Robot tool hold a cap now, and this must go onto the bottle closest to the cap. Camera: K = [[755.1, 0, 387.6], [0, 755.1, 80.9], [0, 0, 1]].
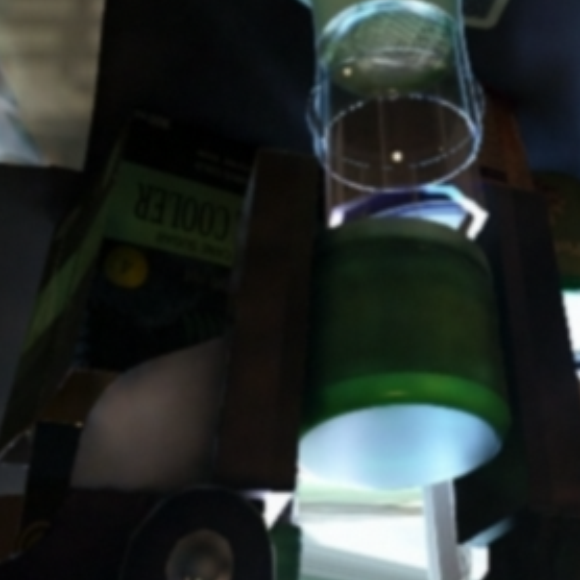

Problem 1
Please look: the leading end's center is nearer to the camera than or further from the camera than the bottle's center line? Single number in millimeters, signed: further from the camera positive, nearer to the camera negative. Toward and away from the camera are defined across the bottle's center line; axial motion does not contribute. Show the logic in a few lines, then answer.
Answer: Leading end at (385,278), bottle at (405,228)
Gap along the axis ≈ 5.5 mm
Pushed straight on, it lands at (383,239)
Its miss has a component of 9.1 px further from the camera
Scale that way ≈ 4.07 px/mm
Offset = 9.1 / 4.07 = 2.2 mm
Answer: 2.2
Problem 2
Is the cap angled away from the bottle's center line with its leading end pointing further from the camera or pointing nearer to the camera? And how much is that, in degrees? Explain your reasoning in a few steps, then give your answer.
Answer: Leading end at (385,278)
20 mm back along its center line: (396,443)
If it were straight, that would be at (396,451)
The difference has a component of 6.3 px nearer to the camera
At about 2.96 px/mm, that's 6.3 / 2.96 = 2.1 mm
Its tail end leans asin(2.1 / 20) = 6° that way, so its leading end points further from the camera
Answer: further, 6 deg
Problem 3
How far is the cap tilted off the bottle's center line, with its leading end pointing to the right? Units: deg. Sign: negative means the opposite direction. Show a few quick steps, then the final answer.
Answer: Leading end at (385,278)
20 mm back along its center line: (396,443)
If it were straight, that would be at (396,451)
The difference has a component of 0.2 px to the right
At about 9.51 px/mm, that's 0.2 / 9.51 = 0.0 mm
Its tail end leans asin(0.0 / 20) = 0° that way
Answer: 0
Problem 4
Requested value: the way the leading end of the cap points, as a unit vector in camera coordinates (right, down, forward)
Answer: [-0.05, -0.66, 0.74]
